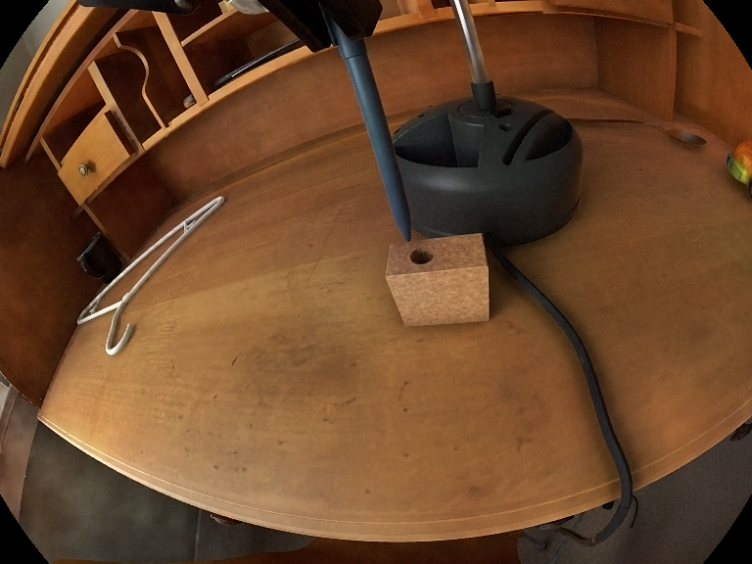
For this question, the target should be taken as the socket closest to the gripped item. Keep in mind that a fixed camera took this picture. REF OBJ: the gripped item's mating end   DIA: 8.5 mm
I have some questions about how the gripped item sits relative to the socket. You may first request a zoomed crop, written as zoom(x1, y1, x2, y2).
zoom(370, 190, 470, 290)
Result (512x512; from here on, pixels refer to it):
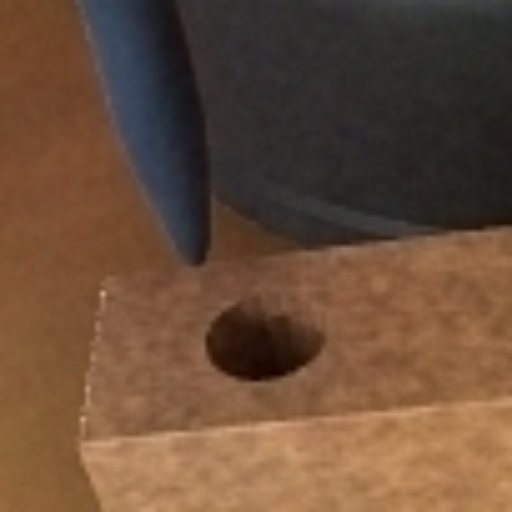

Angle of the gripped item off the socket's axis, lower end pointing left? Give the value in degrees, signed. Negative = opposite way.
2

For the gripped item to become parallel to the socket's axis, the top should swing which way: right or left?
left

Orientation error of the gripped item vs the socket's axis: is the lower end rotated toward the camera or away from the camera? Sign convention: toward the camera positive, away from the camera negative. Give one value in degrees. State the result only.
0

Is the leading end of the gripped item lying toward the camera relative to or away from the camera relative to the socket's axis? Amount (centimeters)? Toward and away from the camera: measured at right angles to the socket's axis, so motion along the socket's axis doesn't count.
away, 1.0 cm

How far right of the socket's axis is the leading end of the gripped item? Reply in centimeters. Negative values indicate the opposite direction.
-0.5

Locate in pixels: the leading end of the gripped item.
(197, 262)

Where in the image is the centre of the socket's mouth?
(267, 335)

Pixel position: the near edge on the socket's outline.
(279, 378)

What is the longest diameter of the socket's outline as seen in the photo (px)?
127 px

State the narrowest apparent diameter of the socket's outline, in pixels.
85 px

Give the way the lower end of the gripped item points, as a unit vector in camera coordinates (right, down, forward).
[0.26, 0.67, 0.70]

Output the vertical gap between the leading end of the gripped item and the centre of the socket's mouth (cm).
0.3 cm

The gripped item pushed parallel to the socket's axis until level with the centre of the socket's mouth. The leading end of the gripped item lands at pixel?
(204, 283)

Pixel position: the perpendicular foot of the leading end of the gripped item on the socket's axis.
(261, 313)
